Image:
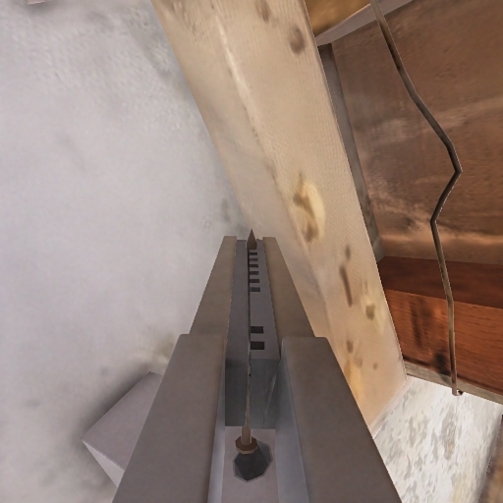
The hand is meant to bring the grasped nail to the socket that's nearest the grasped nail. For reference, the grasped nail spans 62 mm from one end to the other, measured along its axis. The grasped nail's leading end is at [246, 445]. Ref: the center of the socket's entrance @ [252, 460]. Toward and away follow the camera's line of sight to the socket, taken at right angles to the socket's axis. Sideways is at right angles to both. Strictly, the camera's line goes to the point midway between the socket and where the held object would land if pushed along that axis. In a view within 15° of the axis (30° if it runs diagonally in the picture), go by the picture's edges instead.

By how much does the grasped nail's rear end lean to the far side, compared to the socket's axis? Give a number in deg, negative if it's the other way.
+2

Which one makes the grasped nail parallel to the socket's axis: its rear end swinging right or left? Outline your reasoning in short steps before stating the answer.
Leading end at [246, 445]
50 mm back along its center line: [250, 274]
If it were straight, that would be at [170, 300]
The difference has a component of 85.0 px right
At about 4.06 px/mm, that's 85.0 / 4.06 = 20.9 mm
Its rear end leans asin(20.9 / 50) = 25° that way, so its leading end points left
Answer: left
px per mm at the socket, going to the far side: 2.9
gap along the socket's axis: 6.1 mm
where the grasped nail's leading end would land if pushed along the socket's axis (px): [253, 460]
